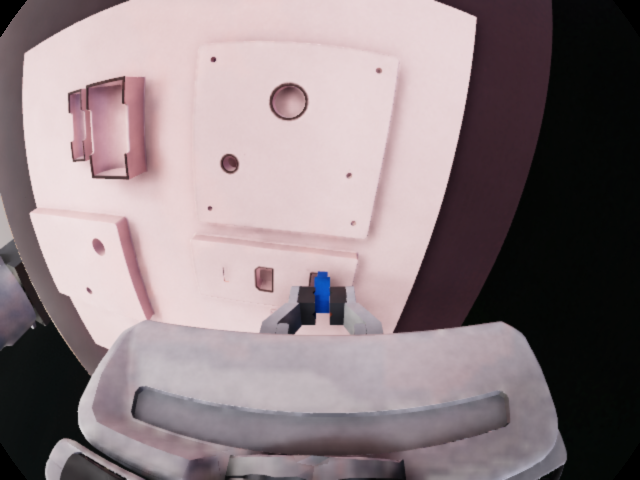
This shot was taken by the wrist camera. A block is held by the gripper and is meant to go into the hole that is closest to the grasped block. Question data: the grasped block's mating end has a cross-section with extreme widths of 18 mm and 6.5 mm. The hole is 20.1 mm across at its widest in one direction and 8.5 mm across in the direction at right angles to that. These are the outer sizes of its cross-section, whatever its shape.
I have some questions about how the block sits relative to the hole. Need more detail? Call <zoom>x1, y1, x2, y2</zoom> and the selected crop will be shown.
<zoom>280, 220, 380, 320</zoom>
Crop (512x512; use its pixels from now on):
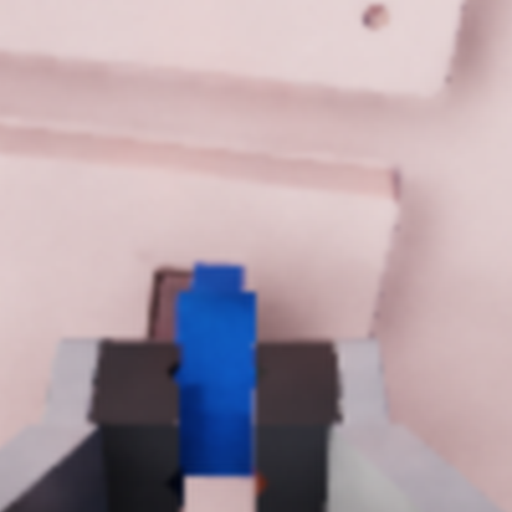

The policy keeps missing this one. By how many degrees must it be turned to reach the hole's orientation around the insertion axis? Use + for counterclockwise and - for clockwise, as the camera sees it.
-7.5°

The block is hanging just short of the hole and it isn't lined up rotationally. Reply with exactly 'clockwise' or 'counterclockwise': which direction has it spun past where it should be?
counterclockwise

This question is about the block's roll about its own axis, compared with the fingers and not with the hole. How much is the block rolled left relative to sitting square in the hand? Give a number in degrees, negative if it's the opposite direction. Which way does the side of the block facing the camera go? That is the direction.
-0.1

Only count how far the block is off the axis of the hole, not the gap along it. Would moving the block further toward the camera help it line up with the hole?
No

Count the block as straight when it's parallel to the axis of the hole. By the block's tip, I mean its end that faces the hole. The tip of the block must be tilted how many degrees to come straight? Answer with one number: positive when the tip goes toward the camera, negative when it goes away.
+4.5°

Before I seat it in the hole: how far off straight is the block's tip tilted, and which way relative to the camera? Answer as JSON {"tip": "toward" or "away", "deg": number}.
{"tip": "away", "deg": 4.5}

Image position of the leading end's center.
[219, 321]

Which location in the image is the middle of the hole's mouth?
[185, 336]

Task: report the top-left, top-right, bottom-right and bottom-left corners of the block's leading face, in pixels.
[193, 262], [244, 262], [244, 377], [196, 377]

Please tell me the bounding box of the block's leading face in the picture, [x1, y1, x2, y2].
[193, 262, 244, 377]

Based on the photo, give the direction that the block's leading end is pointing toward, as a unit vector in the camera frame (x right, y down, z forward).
[0.03, -0.41, 0.91]

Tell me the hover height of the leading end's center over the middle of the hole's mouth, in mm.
8.4 mm

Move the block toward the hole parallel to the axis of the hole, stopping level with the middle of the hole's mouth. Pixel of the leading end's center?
[219, 282]
